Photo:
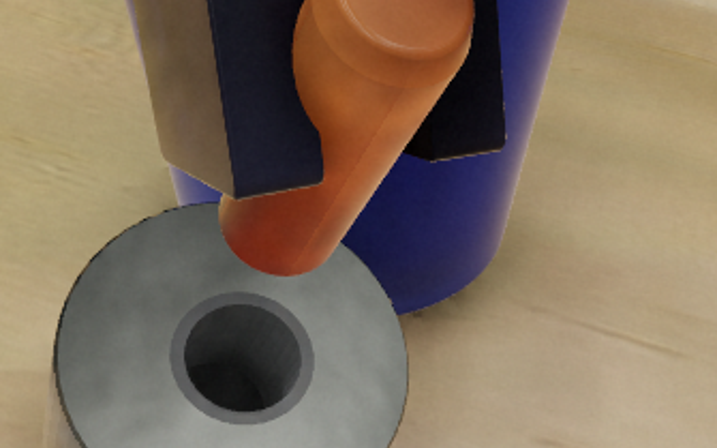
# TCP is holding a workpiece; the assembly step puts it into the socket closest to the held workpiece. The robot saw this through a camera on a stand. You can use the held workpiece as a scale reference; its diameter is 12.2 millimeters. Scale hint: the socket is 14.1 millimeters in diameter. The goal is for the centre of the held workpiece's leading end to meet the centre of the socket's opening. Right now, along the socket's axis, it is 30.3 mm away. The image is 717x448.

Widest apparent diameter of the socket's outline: 118 px
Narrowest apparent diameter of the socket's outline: 107 px
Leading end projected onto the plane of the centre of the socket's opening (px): (228, 322)
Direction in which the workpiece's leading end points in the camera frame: [-0.44, 0.31, 0.84]
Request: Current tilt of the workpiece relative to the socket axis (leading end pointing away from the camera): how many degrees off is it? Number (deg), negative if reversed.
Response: 1
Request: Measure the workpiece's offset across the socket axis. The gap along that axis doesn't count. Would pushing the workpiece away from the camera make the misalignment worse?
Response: Yes
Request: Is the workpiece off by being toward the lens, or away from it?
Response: Away from the lens, 3 mm.
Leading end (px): (278, 223)
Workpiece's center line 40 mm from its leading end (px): (395, 8)
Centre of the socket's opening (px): (243, 357)
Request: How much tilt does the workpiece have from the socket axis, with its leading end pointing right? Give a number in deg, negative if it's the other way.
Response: -1
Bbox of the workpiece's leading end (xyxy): [217, 169, 337, 278]
